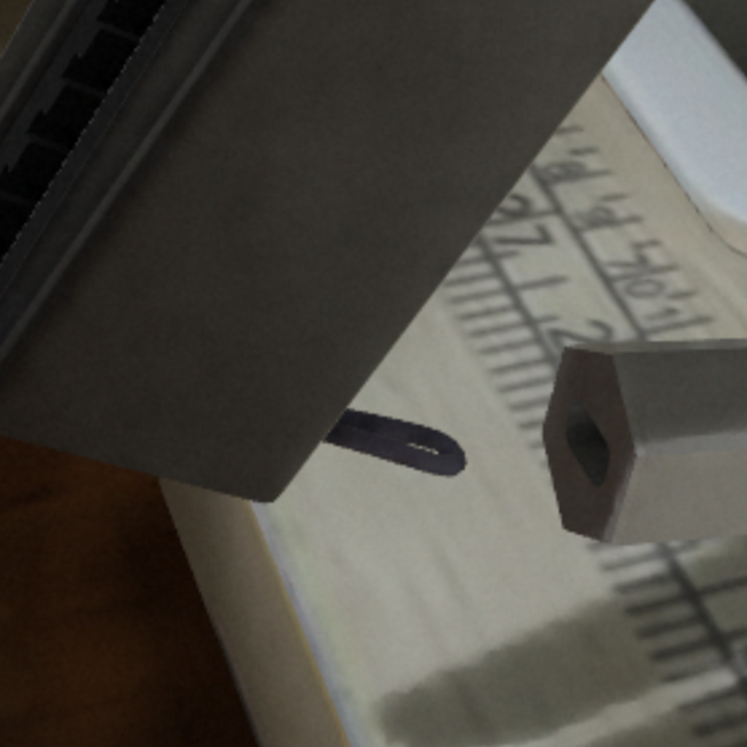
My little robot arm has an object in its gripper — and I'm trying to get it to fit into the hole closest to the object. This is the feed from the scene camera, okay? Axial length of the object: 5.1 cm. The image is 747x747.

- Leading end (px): [463, 458]
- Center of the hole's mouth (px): [587, 443]
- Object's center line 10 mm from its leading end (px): [346, 427]
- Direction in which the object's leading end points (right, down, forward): [0.65, 0.26, 0.71]
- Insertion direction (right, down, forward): [0.82, -0.02, 0.57]
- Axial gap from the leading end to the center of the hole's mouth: 8.5 mm
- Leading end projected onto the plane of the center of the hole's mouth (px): [571, 451]
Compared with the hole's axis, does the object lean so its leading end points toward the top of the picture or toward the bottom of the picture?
Down
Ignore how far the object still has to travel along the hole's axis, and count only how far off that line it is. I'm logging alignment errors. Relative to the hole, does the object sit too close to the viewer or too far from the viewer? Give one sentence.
It sits too far from the viewer.
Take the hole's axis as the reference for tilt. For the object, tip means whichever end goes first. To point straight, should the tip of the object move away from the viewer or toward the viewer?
toward
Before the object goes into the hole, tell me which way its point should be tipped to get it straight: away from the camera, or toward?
Toward
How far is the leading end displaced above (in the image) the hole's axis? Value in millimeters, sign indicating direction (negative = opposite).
-0.5
